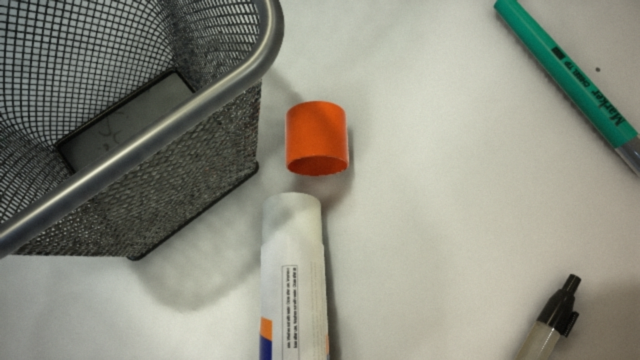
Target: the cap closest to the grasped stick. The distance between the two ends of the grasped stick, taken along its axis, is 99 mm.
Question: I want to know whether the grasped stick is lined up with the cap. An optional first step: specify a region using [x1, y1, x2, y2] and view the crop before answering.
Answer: [110, 60, 410, 360]
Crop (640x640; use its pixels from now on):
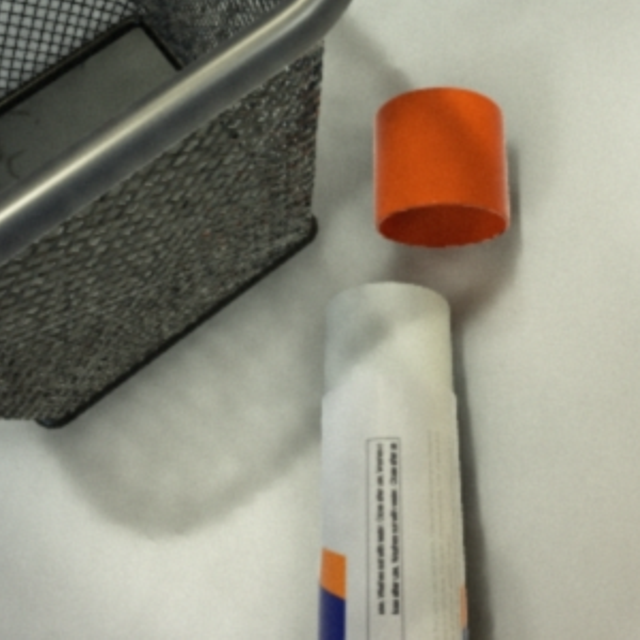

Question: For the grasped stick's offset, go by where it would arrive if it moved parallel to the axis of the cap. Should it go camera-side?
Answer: Yes.

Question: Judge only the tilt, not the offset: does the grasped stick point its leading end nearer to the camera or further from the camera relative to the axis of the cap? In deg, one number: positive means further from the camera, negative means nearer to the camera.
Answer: 12

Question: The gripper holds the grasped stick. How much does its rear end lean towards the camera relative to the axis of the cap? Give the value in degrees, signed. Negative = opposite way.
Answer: 12

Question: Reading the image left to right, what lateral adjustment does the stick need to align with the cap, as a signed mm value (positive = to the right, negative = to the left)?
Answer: +11.4 mm

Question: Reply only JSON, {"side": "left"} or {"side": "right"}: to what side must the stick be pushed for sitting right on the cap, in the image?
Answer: {"side": "right"}

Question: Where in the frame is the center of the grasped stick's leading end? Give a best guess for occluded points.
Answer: (387, 311)

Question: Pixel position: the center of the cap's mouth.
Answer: (442, 227)

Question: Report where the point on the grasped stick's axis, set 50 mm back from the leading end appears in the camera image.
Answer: (391, 565)

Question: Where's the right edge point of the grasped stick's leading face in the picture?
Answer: (449, 309)

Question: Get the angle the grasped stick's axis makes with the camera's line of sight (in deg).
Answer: 64°

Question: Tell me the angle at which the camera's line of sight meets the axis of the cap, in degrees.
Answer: 71°

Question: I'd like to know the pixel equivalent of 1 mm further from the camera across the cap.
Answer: 1.6

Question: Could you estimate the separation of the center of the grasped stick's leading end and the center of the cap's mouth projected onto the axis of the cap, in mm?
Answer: 16.0 mm

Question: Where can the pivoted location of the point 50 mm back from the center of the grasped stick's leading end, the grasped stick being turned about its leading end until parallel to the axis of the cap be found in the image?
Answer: (392, 571)

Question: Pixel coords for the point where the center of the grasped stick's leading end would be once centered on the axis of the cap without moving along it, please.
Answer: (445, 303)

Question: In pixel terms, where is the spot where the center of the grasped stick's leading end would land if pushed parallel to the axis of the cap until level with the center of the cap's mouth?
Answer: (386, 236)

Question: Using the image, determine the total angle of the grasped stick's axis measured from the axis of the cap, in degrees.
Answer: 12°
